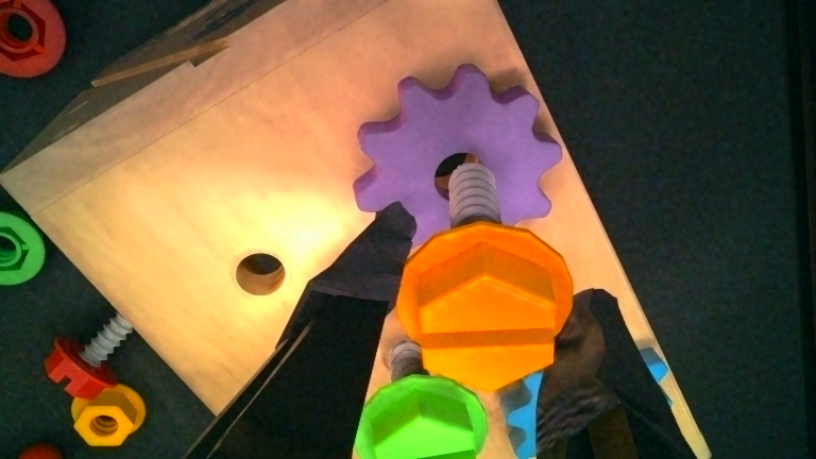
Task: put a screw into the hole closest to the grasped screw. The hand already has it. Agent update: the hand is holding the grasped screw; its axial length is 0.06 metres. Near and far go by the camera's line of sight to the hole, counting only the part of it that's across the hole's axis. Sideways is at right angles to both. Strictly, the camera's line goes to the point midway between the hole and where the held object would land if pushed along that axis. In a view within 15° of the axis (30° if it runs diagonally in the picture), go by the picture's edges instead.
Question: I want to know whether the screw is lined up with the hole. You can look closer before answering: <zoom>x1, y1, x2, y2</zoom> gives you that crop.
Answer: <zoom>400, 120, 570, 290</zoom>
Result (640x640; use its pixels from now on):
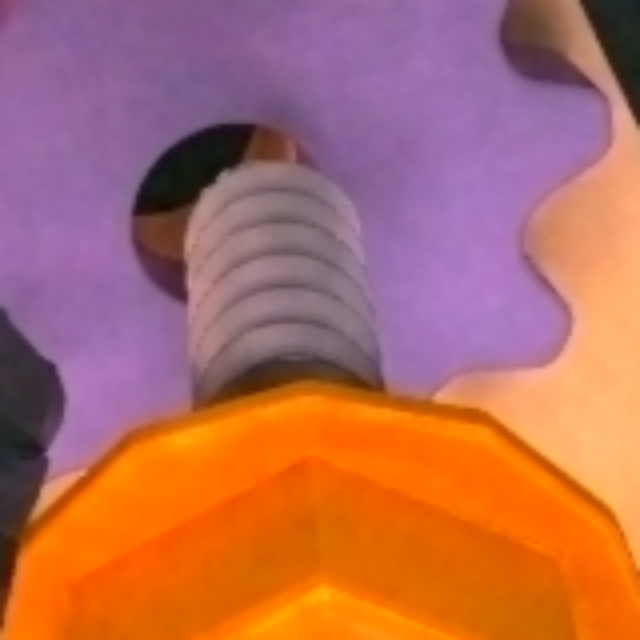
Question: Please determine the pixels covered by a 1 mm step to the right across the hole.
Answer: 15.0
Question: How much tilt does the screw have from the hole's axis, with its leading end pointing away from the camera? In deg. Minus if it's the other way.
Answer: 0
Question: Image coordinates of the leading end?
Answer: (273, 229)
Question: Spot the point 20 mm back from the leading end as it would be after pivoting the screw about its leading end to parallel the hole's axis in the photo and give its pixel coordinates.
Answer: (352, 356)
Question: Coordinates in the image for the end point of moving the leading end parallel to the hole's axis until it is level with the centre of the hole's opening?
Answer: (257, 204)
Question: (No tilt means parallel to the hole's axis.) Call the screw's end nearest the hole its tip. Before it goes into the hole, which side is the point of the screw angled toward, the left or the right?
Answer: It's angled toward the right.
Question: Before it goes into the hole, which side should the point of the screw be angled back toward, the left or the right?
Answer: It should be angled back toward the left.
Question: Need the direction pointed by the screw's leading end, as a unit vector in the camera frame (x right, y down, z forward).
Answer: [0.03, -0.54, 0.84]
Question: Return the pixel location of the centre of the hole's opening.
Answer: (230, 217)
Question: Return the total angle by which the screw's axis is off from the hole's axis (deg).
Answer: 12
